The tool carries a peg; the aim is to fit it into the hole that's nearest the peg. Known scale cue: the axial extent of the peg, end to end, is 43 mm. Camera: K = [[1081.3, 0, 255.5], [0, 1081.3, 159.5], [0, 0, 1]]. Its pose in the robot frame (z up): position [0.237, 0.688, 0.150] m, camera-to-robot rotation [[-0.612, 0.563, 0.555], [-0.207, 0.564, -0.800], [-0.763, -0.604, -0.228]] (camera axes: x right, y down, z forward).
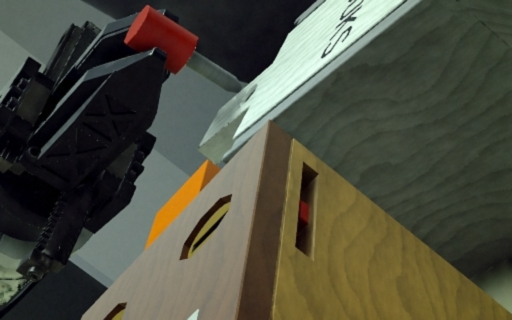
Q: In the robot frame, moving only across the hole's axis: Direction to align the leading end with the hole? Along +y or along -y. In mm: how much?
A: 8.3 mm +y
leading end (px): (240, 89)
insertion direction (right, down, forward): [0.76, 0.60, 0.23]
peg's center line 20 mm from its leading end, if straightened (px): (195, 53)
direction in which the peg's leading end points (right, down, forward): [0.81, 0.49, 0.33]
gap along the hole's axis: 1.6 mm
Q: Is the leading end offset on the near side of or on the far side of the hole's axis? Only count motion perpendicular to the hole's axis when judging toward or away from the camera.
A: far side
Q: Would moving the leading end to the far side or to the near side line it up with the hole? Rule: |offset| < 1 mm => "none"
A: near side
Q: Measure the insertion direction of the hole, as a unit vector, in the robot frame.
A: [0.00, 0.00, -1.00]
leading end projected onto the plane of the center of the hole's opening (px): (243, 92)
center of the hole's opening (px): (248, 94)
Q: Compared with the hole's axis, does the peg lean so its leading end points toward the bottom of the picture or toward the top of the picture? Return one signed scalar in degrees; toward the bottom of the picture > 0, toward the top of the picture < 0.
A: -6
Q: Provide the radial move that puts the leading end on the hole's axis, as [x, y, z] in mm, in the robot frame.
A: [-5.9, 8.3, 0.0]
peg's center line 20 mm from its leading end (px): (192, 59)
